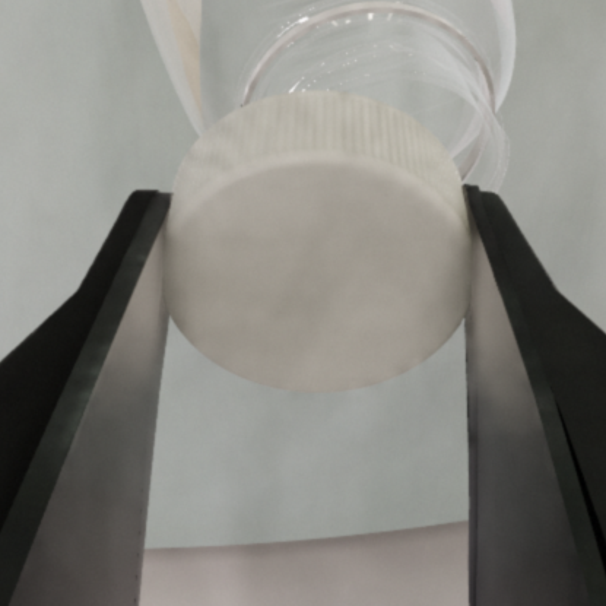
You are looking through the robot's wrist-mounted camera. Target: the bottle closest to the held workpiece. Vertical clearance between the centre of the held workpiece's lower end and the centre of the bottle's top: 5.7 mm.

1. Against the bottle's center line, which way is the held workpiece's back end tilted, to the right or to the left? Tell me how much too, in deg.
left, 7 deg

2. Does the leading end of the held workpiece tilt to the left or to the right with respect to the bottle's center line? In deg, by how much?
right, 7 deg

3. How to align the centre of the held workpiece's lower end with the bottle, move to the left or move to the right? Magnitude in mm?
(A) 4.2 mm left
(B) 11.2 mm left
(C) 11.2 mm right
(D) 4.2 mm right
C

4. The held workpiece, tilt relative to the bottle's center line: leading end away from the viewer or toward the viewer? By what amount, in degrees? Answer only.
away, 3 deg

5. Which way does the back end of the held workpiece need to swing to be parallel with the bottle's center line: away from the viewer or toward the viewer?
away

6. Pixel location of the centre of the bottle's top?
[386, 179]

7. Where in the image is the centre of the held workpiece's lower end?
[318, 218]

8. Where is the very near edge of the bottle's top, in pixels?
[363, 74]

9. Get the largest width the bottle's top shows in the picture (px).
246 px

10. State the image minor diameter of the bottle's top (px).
197 px

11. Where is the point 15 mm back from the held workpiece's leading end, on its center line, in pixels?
[317, 285]

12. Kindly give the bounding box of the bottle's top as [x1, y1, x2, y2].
[264, 71, 507, 271]

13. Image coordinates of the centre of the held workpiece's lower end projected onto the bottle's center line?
[393, 201]

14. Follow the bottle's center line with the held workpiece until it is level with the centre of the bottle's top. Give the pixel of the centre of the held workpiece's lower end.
[313, 195]
